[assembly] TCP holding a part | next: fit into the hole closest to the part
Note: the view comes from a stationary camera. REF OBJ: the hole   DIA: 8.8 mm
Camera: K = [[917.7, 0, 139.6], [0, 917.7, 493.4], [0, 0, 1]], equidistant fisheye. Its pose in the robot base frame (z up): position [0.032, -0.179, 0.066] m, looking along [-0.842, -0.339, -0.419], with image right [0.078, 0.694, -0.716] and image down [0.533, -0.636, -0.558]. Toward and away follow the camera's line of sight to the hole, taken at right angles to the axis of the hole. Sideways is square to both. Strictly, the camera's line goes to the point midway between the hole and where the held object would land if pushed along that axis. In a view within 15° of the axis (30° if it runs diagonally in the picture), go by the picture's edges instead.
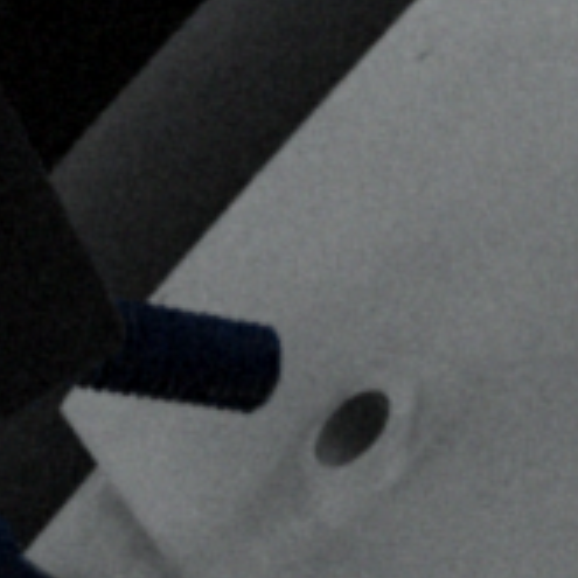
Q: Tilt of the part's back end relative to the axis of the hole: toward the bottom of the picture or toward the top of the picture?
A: down
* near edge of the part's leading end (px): (279, 385)
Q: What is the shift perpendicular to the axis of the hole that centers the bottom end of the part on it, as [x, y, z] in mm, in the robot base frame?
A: [-0.1, 2.0, 0.0]
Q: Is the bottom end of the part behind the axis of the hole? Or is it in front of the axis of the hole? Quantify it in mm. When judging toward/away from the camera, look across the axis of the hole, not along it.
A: 0 mm
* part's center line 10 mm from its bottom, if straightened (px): (180, 298)
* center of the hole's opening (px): (350, 427)
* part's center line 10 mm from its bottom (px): (157, 352)
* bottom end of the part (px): (258, 369)
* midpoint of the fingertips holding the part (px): (41, 381)
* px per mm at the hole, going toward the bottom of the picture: 10.5
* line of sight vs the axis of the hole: 58°
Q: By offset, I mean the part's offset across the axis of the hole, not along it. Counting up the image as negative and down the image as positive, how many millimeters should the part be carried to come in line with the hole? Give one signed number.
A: -2 mm
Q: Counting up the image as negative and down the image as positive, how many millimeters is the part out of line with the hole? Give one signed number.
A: +2 mm
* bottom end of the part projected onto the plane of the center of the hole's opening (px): (335, 441)
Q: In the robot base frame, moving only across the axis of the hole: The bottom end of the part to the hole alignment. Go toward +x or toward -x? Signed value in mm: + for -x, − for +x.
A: 0
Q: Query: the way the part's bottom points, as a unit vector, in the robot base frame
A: [-0.21, 0.45, -0.87]
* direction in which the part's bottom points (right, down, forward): [0.92, 0.09, 0.39]
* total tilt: 30°
